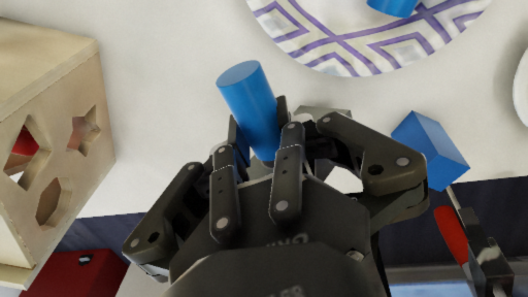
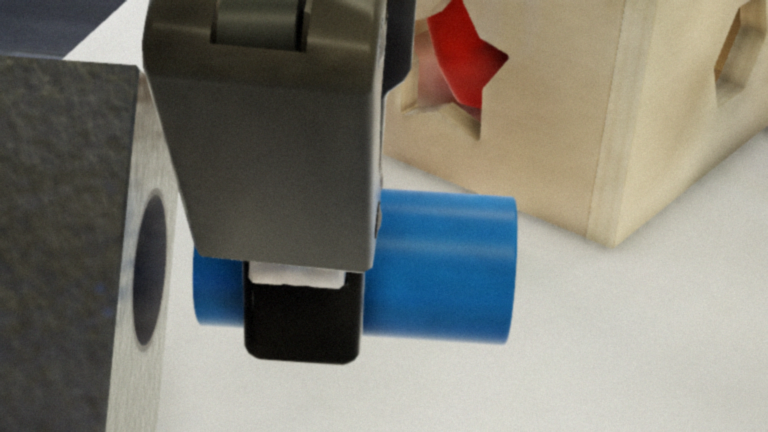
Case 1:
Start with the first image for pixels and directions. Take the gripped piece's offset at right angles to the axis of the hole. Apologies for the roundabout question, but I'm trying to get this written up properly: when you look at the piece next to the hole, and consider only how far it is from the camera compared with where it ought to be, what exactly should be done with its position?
Move it farther from the camera
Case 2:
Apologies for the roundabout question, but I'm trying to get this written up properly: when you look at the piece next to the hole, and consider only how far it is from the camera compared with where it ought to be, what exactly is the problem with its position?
It's too close to the camera
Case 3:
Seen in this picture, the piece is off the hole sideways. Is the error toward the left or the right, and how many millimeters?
Toward the left, 2.1 mm
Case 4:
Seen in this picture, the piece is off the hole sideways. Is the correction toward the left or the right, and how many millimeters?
Toward the right, 2.1 mm
